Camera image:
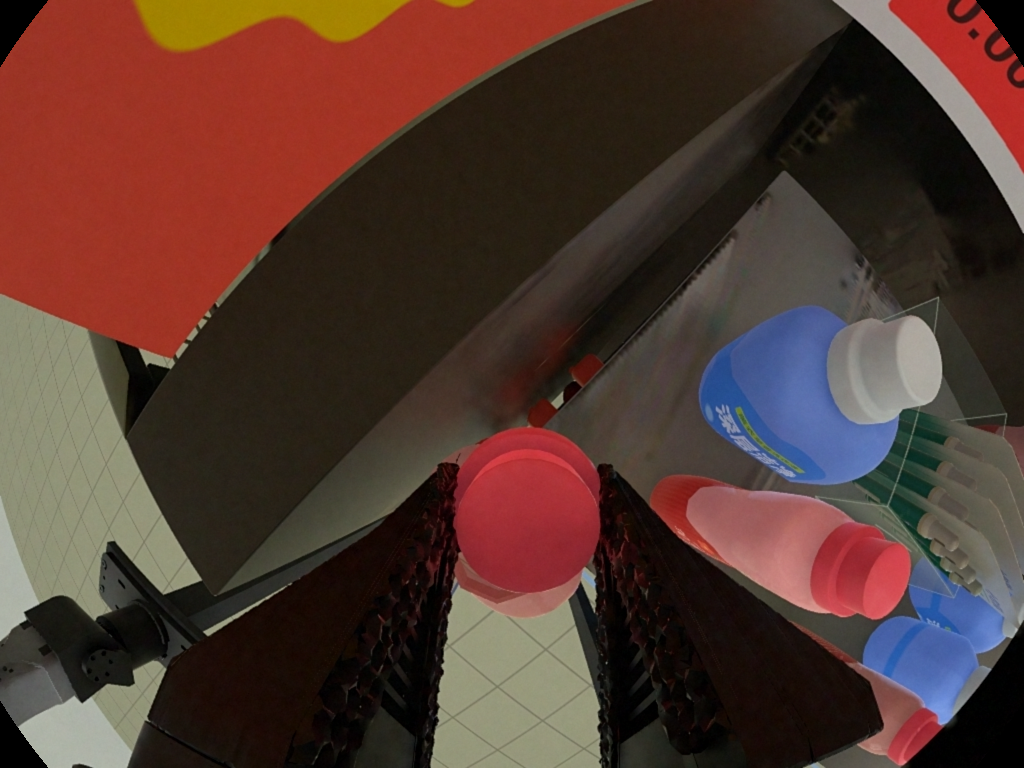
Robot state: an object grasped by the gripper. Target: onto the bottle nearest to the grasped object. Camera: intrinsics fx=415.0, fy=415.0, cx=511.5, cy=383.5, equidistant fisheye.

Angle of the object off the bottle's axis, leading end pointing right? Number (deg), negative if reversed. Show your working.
Leading end at (527, 498)
20 mm back along its center line: (527, 520)
If it were straight, that would be at (528, 511)
The difference has a component of 0.8 px left
At about 4.9 px/mm, that's 0.8 / 4.9 = 0.2 mm
Its rear end leans asin(0.2 / 20) = 1° that way, so its leading end points right
So: 1
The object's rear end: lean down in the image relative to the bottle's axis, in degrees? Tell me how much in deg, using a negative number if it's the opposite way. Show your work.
Leading end at (527, 498)
20 mm back along its center line: (527, 520)
If it were straight, that would be at (528, 511)
The difference has a component of 8.8 px down in the image
At about 4.74 px/mm, that's 8.8 / 4.74 = 1.9 mm
Its rear end leans asin(1.9 / 20) = 5° that way, so its leading end points up in the image
So: 5
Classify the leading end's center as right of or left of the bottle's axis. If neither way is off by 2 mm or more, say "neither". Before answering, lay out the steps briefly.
Leading end at (527, 498), bottle at (498, 555)
Gap along the axis ≈ 13.2 mm
Pushed straight on, it lands at (527, 492)
Its miss has a component of 29.0 px right
Scale that way ≈ 3.51 px/mm
Offset = 29.0 / 3.51 = 8.3 mm
So: right
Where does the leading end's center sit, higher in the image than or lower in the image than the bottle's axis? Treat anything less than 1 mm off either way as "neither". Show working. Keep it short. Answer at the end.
Leading end at (527, 498), bottle at (498, 555)
Gap along the axis ≈ 13.2 mm
Pushed straight on, it lands at (527, 492)
Its miss has a component of 63.4 px up in the image
Scale that way ≈ 3.38 px/mm
Offset = 63.4 / 3.38 = 18.8 mm
So: higher
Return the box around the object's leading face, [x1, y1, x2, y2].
[456, 427, 598, 564]
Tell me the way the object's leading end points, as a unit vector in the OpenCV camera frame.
[0.03, 0.05, 1.00]
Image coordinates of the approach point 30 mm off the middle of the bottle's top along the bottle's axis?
(490, 591)
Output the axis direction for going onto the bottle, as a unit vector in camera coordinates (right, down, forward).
[0.03, 0.14, 0.99]
